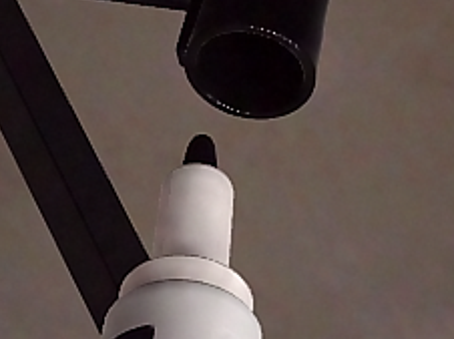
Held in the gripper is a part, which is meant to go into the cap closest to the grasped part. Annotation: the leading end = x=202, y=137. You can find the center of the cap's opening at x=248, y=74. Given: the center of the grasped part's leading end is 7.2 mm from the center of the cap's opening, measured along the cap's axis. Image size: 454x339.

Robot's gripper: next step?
Tilt the part's back end 6° to the left and 7° further from the camera, pivoting on its leading end. Move the part 3.0 mm to the right and 3.5 mm nearer to the camera. Then slide it straight in.

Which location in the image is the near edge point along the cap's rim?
x=259, y=36

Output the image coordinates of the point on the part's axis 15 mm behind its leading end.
x=192, y=240

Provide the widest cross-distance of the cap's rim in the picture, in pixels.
110

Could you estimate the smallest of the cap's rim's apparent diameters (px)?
76

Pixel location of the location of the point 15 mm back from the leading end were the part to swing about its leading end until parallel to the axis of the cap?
x=173, y=248

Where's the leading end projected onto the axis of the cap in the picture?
x=236, y=123

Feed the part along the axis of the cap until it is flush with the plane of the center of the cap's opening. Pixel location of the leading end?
x=215, y=89

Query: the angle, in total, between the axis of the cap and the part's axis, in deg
9
